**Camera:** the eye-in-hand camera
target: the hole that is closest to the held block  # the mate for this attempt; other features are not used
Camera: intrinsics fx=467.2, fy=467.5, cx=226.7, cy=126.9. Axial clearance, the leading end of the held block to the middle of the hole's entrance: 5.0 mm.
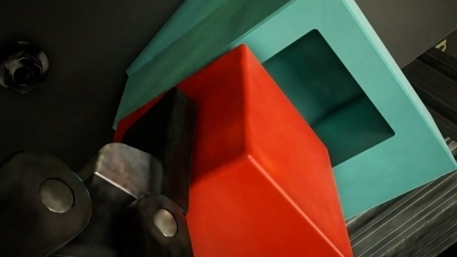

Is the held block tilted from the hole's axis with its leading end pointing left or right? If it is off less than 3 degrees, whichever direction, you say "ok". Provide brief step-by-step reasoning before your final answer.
Leading end at (225, 134)
30 mm back along its center line: (224, 210)
If it were straight, that would be at (223, 209)
The difference has a component of 0.7 px right
At about 3.88 px/mm, that's 0.7 / 3.88 = 0.2 mm
Its tail end leans asin(0.2 / 30) = 0° that way
=> ok

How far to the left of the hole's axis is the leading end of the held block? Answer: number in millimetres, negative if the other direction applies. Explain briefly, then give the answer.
Leading end at (225, 134), hole at (292, 124)
Gap along the axis ≈ 5.0 mm
Pushed straight in, it lands at (225, 124)
Its miss has a component of 67.0 px left
Scale that way ≈ 3.18 px/mm
Offset = 67.0 / 3.18 = 21.1 mm
=> 21.1

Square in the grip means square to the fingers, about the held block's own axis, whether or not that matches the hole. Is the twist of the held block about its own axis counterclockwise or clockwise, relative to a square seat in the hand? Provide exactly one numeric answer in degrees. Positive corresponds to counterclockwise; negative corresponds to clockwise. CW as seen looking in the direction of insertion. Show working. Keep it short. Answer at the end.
Across its leading end, its midline runs from (167, 166) to (289, 99)
Square in the fingers, that would run from (176, 172) to (281, 91)
So it's rolled about 10° clockwise
=> -10

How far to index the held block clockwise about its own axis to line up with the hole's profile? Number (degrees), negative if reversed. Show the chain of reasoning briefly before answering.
Across its leading end, its midline runs from (167, 166) to (289, 99)
Matched to the hole, that would run from (170, 168) to (287, 96)
So it's rolled about 3° clockwise
=> -3
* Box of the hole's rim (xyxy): [185, 27, 396, 197]
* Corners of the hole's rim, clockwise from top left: (185, 114), (315, 27), (396, 134), (274, 197)
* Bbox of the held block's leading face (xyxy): [117, 40, 328, 205]
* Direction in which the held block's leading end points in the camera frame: [0.00, -0.63, 0.78]
